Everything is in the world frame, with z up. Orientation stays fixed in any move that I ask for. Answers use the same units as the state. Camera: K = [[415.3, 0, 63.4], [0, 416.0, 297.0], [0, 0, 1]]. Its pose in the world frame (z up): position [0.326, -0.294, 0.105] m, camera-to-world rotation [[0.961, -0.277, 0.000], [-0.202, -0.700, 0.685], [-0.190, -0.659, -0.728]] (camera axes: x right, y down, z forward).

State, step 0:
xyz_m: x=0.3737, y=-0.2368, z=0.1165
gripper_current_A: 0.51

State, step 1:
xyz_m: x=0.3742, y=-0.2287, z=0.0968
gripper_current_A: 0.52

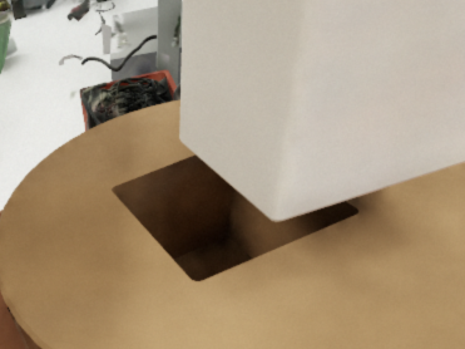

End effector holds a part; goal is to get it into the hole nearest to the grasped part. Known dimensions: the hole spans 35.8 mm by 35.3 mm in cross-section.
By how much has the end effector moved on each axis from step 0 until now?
x=0.0005, y=0.0081, z=-0.0197
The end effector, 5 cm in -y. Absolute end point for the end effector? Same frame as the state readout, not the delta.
x=0.3742, y=-0.2787, z=0.0968
